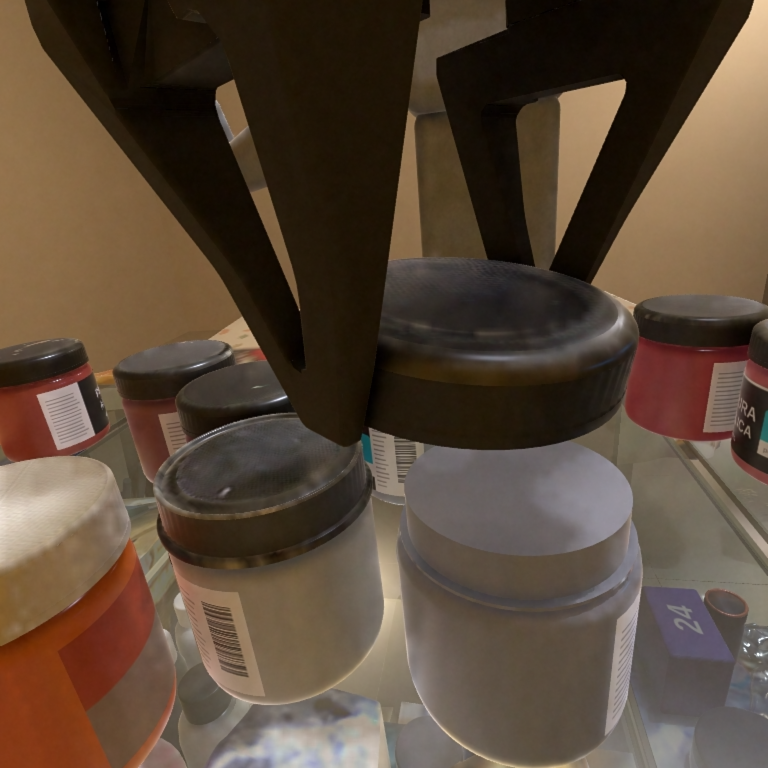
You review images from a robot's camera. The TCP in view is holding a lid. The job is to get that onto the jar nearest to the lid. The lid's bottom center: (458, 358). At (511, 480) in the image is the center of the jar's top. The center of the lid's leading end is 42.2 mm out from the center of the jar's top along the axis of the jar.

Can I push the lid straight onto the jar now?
No. Swing the lid's top 8° left and 6° away from the camera, pivoting on its bottom. Shift the lid 12.5 mm right and 16.6 mm away from the camera. Then guide it straight on.
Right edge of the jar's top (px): (630, 483)
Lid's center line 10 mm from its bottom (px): (463, 316)
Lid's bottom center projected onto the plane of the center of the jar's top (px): (464, 514)
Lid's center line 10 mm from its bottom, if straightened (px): (456, 315)
